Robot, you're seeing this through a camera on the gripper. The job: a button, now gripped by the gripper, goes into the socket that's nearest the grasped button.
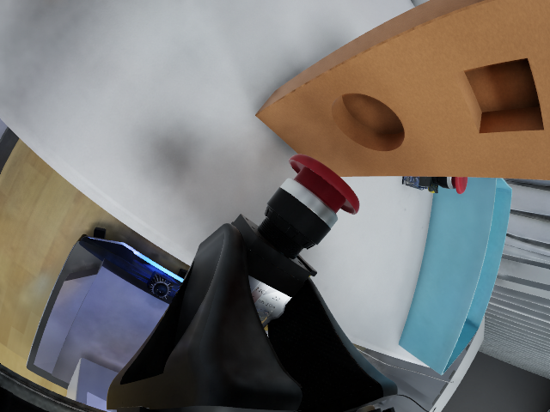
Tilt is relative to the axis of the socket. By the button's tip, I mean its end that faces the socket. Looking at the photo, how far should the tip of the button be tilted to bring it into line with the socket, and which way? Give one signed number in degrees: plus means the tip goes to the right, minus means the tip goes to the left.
-8°
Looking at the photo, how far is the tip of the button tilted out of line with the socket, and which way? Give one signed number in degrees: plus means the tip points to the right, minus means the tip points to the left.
8°
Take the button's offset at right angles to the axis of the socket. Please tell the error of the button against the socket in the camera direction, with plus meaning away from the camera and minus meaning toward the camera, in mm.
+2.5 mm
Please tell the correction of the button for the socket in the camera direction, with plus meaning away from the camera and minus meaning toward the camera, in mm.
-2.5 mm
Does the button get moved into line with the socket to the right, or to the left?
right
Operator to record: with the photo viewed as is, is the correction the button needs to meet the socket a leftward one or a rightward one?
Rightward
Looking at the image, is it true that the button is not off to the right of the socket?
Yes
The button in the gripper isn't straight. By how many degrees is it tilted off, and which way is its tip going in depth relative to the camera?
10°, tip toward the camera
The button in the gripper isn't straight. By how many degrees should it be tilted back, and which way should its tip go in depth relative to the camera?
10°, tip away from the camera
